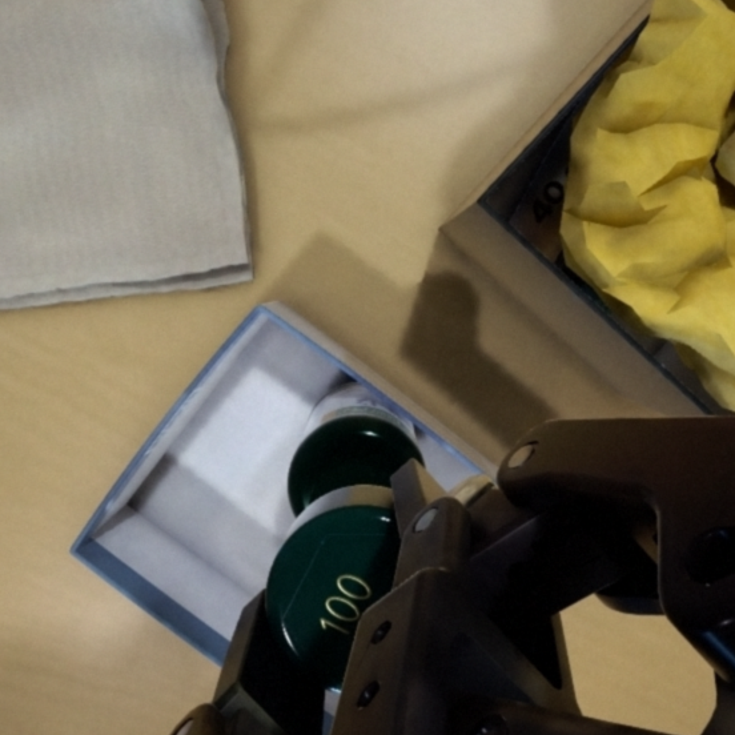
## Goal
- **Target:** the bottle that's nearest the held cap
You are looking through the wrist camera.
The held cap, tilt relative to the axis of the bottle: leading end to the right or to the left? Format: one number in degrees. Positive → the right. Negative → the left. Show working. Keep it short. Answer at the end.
Leading end at (365, 569)
10 mm back along its center line: (363, 588)
If it were straight, that would be at (365, 590)
The difference has a component of 2.1 px to the left
At about 4.68 px/mm, that's 2.1 / 4.68 = 0.4 mm
Its back end leans asin(0.4 / 10) = 2° that way, so its leading end points to the right
=> 2
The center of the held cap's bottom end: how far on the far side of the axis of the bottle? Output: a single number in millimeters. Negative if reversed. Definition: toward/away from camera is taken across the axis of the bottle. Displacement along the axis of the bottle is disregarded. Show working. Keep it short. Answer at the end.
Leading end at (365, 569), bottle at (356, 511)
Gap along the axis ≈ 58.3 mm
Pushed straight on, it lands at (365, 488)
Its miss has a component of 23.6 px nearer to the camera
Scale that way ≈ 3.07 px/mm
Offset = 23.6 / 3.07 = 7.7 mm
=> -7.7
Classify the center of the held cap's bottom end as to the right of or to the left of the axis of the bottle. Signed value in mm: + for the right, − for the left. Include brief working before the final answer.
Leading end at (365, 569), bottle at (356, 511)
Gap along the axis ≈ 58.3 mm
Pushed straight on, it lands at (365, 488)
Its miss has a component of 8.6 px to the right
Scale that way ≈ 3.14 px/mm
Offset = 8.6 / 3.14 = 2.7 mm
=> 2.7
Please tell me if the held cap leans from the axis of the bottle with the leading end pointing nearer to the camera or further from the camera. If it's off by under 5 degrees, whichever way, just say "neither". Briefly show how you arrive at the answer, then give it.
If it were straight, the held cap would be seen about 25° from end-on
It's seen about 23° from end-on
Its back end leans 25 - 23 = 2° nearer to the camera, so its leading end points further from the camera
=> neither
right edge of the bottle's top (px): (405, 512)
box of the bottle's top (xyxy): [308, 463, 405, 558]
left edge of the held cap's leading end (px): (279, 566)
